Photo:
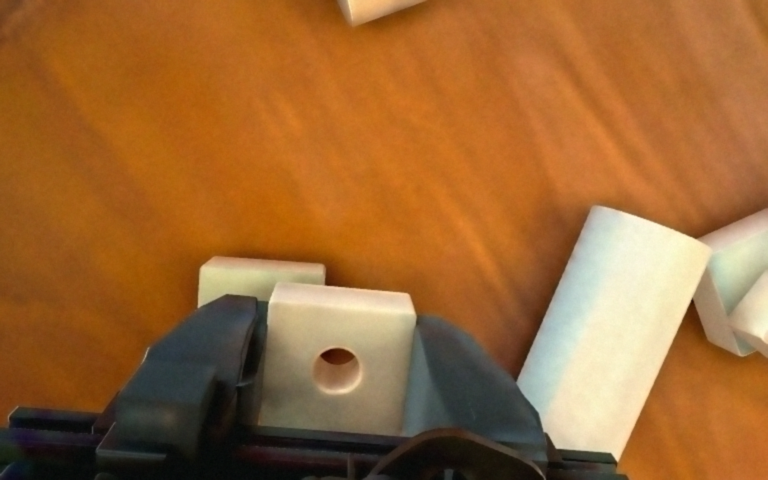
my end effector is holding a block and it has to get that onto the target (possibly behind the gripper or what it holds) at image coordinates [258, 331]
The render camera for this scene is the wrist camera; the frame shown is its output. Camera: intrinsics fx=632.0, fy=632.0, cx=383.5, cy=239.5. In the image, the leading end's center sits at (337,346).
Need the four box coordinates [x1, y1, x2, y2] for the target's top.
[192, 264, 325, 395]
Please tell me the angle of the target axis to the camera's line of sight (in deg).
16 deg
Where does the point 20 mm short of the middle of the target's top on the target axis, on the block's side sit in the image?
(247,356)
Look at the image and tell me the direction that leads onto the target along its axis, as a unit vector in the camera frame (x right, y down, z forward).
[-0.08, -0.12, 0.99]
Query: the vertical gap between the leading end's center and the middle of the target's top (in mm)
3 mm
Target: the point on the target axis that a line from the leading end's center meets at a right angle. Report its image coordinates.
(257,335)
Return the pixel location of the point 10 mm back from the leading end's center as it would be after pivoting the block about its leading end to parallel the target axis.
(338,359)
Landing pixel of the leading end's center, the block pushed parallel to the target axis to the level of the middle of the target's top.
(337,342)
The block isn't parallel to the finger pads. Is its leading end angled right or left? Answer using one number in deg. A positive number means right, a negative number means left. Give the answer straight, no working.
0
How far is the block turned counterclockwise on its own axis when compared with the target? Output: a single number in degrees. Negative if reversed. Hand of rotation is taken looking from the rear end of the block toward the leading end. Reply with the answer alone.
-1
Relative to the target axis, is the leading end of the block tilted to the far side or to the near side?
Near side
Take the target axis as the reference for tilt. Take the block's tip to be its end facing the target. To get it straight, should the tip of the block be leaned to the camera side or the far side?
Lean it 6° to the far side.
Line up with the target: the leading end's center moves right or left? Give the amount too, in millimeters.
Left, 19 mm
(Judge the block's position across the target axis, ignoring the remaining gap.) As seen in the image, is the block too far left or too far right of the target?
Too far right
